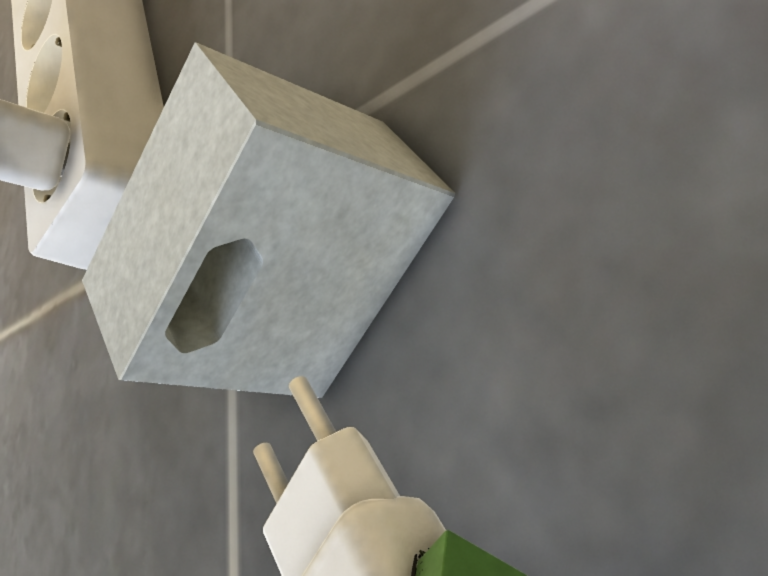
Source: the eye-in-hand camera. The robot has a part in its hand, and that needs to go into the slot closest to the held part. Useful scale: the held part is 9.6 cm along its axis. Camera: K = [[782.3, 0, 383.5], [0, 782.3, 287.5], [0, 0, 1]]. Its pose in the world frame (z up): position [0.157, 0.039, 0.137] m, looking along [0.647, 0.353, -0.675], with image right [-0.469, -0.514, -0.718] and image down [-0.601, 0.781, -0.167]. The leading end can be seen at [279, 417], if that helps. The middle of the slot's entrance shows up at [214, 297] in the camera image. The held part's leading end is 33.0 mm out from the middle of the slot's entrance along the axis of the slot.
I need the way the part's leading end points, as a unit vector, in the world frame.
[1.00, -0.02, -0.01]

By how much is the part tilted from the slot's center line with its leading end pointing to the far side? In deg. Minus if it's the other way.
0

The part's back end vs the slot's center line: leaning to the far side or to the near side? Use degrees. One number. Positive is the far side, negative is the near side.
0

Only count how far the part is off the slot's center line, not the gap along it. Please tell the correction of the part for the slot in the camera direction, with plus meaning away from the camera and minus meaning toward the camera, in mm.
-5.7 mm

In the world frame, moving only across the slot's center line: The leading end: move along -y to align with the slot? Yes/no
Yes

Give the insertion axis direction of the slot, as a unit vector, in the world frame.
[1.00, 0.00, 0.00]

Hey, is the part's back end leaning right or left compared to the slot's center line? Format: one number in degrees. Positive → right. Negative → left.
-1

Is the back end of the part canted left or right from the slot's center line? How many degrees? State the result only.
1 deg left

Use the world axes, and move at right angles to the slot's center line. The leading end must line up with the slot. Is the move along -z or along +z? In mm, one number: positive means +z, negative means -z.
4.3
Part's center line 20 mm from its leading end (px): [319, 496]
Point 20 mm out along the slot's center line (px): [246, 357]
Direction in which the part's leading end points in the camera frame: [-0.45, -0.61, 0.65]
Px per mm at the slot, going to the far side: 3.3
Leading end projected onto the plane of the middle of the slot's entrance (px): [223, 313]
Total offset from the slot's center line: 5.7 mm
